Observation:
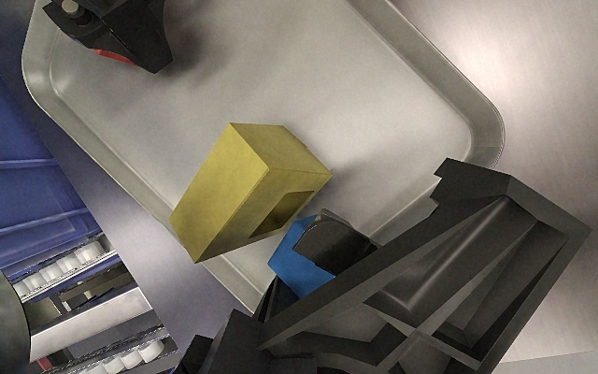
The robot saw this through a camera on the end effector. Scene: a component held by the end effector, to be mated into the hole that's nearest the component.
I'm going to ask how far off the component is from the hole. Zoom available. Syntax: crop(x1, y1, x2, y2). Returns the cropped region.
crop(230, 150, 380, 300)
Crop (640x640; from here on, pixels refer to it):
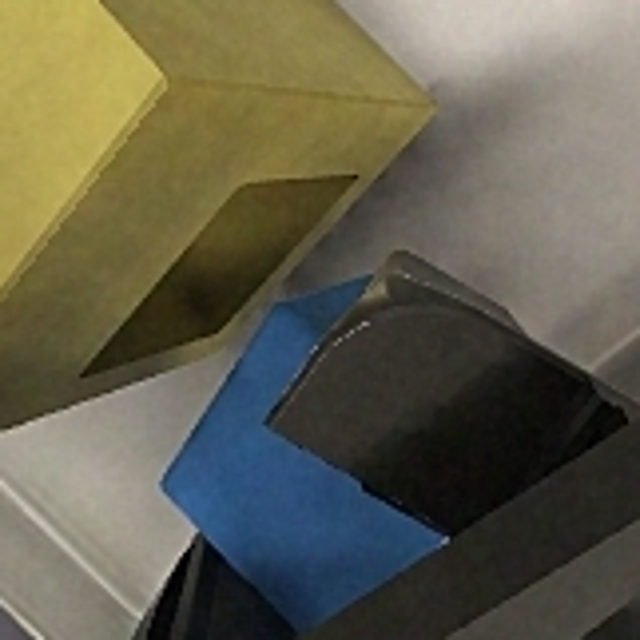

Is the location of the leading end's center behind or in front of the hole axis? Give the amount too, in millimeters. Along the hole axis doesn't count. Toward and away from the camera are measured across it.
Can't tell exactly from this view: somewhere between 2 mm behind and 12 mm behind. A closer look or another angle would help.

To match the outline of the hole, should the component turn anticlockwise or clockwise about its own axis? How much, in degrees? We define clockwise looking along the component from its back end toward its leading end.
0°

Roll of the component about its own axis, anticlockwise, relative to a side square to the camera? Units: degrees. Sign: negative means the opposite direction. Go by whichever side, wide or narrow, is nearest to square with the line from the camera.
29

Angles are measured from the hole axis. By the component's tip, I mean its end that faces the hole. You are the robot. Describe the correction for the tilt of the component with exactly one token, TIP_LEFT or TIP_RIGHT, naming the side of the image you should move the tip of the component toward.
TIP_RIGHT

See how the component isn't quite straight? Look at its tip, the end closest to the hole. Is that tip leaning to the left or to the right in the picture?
Left

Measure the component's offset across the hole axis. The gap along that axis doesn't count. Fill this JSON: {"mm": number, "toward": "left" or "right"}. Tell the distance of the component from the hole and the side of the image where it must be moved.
{"mm": 5, "toward": "right"}

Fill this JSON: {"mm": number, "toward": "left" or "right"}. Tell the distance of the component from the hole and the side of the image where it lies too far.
{"mm": 5, "toward": "left"}

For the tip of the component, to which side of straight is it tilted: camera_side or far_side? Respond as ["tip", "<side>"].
["tip", "far_side"]
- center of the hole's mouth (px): (228, 270)
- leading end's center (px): (270, 370)
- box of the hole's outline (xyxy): [74, 174, 361, 381]
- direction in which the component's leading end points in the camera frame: [-0.72, -0.58, 0.37]
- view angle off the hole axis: 74°

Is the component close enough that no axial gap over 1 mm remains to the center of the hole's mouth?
no
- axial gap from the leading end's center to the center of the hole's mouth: 15 mm
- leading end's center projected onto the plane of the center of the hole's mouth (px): (212, 300)
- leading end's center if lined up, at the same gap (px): (288, 342)
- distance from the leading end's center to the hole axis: 9 mm
